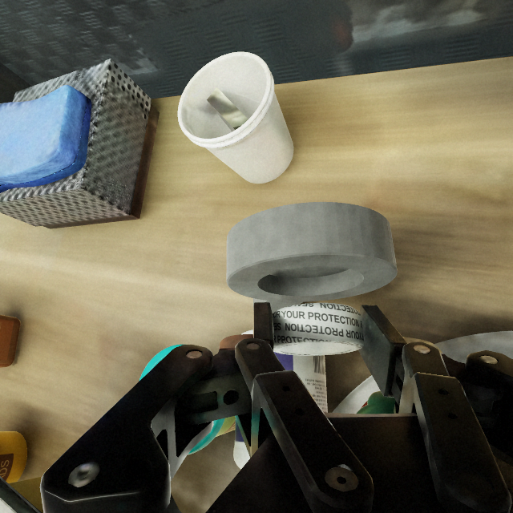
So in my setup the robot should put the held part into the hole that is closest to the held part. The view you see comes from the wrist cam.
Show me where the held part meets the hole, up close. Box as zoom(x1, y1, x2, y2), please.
zoom(200, 210, 420, 430)
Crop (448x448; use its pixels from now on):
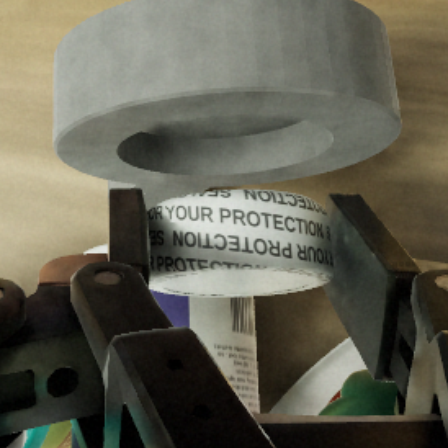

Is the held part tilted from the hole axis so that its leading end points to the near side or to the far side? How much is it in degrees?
3° to the far side

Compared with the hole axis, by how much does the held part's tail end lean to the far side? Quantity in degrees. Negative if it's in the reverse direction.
-3

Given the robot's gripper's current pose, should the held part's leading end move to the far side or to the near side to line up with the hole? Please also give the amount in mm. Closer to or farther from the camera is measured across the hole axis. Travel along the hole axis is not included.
6 mm to the near side

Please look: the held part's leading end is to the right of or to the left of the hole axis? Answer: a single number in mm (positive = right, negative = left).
+1

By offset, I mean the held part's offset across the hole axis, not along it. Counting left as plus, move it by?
1 mm

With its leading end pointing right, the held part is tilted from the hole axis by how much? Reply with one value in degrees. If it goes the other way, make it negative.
0
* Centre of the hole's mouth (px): [223, 149]
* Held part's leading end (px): [232, 212]
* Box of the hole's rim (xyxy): [116, 115, 333, 175]
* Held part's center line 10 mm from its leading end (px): [235, 258]
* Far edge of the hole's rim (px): [225, 174]
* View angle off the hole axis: 74°
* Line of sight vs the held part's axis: 76°
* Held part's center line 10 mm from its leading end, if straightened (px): [235, 258]
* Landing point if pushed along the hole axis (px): [228, 156]
